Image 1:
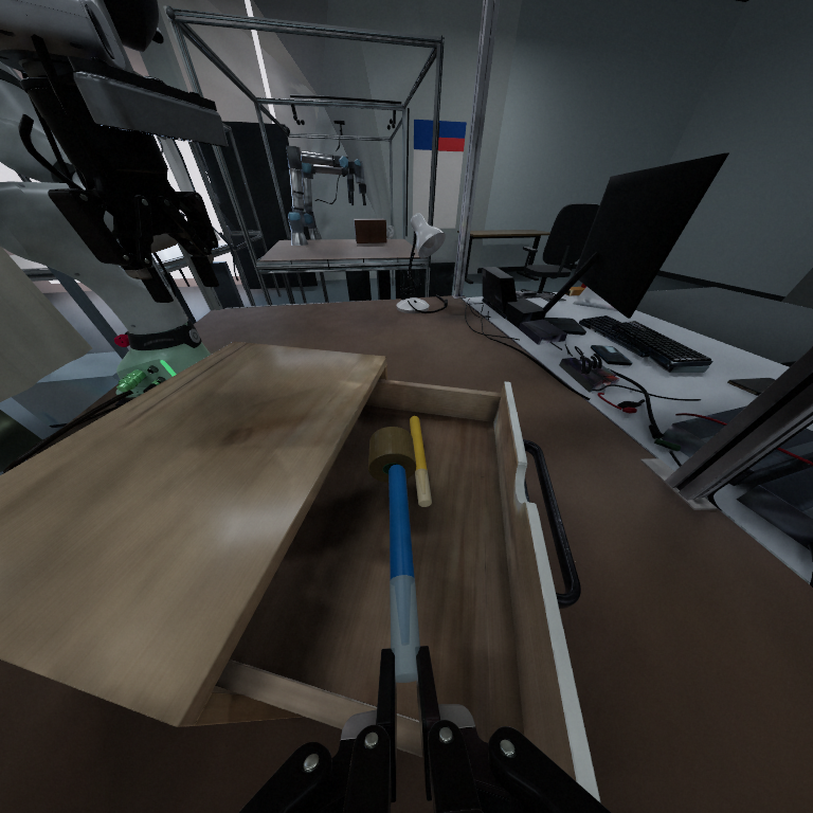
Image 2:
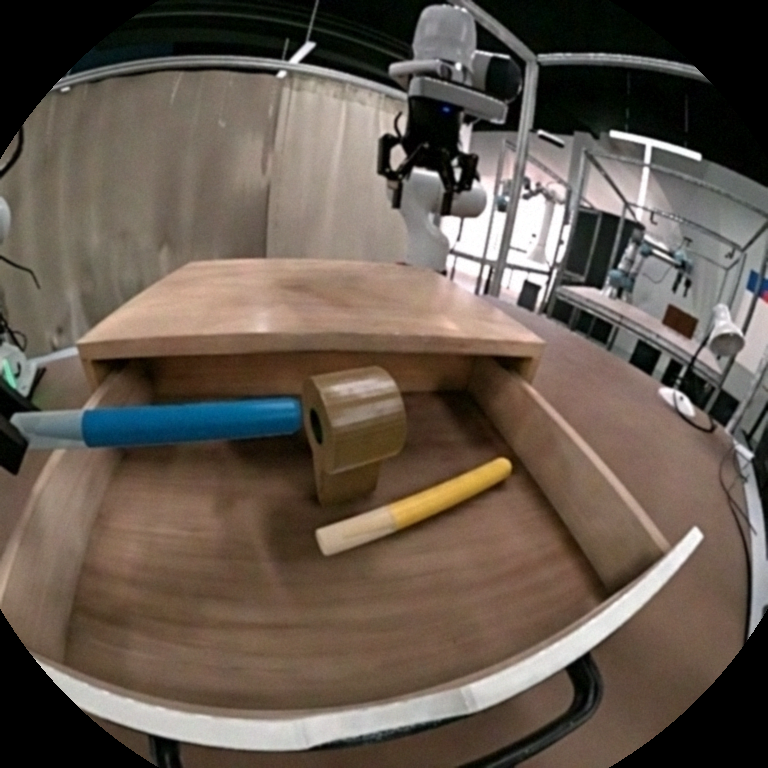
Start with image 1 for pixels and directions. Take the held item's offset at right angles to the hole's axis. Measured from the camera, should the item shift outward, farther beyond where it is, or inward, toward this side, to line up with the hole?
Outward

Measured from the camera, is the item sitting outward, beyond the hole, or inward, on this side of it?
Inward

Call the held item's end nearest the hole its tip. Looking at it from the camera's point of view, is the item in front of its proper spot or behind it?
front

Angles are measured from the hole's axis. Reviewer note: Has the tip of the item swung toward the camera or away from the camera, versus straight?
The tip has swung 7.8° away from the camera.

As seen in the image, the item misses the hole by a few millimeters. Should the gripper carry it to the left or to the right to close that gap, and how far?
To the left, 3.9 mm

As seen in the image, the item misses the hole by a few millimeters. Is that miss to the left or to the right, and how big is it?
To the right, 3.9 mm
